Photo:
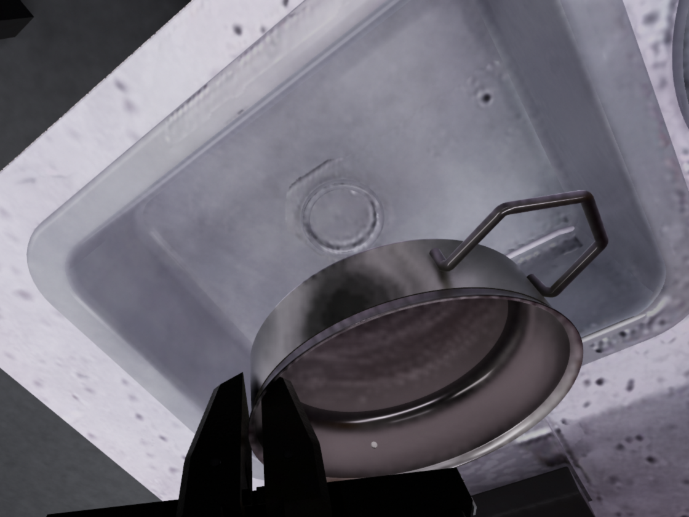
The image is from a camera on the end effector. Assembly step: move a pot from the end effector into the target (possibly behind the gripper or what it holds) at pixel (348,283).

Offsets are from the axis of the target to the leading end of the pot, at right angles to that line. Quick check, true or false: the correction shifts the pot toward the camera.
False
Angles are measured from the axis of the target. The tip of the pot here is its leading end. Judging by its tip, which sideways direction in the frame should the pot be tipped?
Right
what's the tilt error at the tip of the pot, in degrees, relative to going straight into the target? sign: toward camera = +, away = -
+14°
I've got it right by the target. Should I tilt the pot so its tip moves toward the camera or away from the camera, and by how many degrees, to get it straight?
Tip away from the camera, 14°
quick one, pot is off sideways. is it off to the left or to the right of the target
to the right
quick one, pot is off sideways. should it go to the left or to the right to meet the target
to the left
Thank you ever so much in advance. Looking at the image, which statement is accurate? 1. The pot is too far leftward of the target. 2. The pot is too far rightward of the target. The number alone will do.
2
